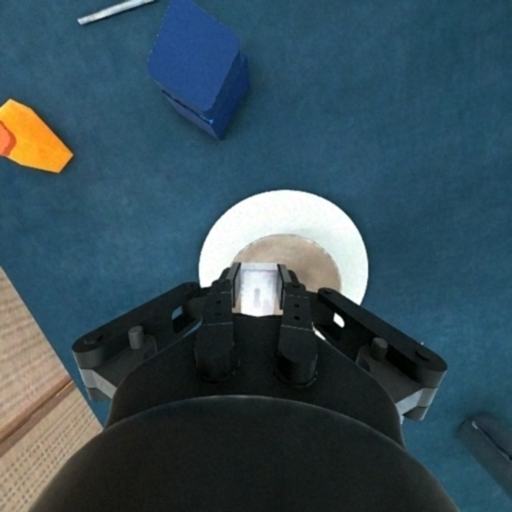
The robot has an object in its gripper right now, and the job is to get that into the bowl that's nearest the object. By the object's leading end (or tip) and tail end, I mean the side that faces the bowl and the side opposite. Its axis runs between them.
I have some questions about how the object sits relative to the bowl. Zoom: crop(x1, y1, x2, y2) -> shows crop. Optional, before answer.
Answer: crop(100, 120, 380, 400)
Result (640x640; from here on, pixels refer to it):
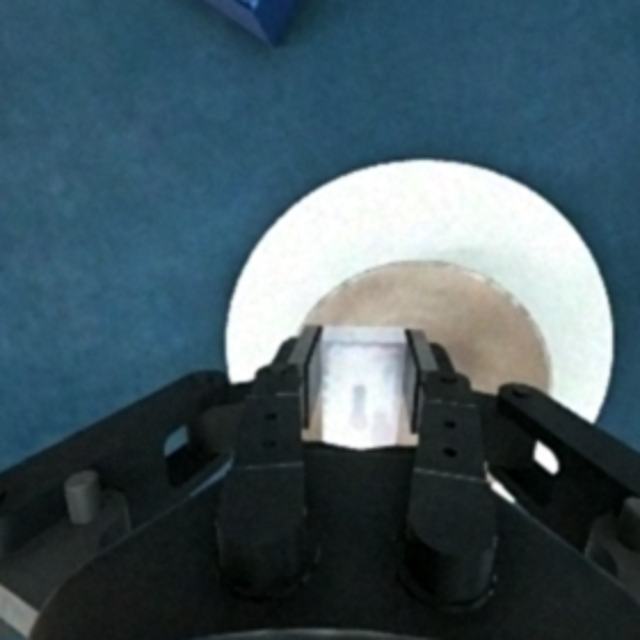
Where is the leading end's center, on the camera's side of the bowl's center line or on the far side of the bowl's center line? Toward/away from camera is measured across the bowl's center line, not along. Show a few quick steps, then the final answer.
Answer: Leading end at (361, 385), bowl at (416, 395)
Gap along the axis ≈ 11.6 mm
Pushed straight in, it lands at (362, 375)
Its miss has a component of 24.0 px towards the camera
Scale that way ≈ 2.1 px/mm
Offset = 24.0 / 2.1 = 11.4 mm
=> camera's side
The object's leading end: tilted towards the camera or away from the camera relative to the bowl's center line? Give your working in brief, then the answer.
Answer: If it were straight, the object would be seen about 24° from end-on
It's seen about 38° from end-on
Its tail end leans 38 - 24 = 14° away from the camera, so its leading end points towards the camera
=> towards
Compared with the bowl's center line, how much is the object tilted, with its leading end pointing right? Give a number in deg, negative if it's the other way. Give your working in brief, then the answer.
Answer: Leading end at (361, 385)
10 mm back along its center line: (360, 401)
If it were straight, that would be at (360, 396)
The difference has a component of 0.6 px left
At about 2.54 px/mm, that's 0.6 / 2.54 = 0.2 mm
Its tail end leans asin(0.2 / 10) = 1° that way, so its leading end points right
=> 1
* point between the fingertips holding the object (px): (363, 357)
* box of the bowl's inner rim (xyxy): [287, 266, 547, 506]
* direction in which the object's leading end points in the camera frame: [0.04, -0.46, 0.89]
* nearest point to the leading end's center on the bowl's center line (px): (418, 407)
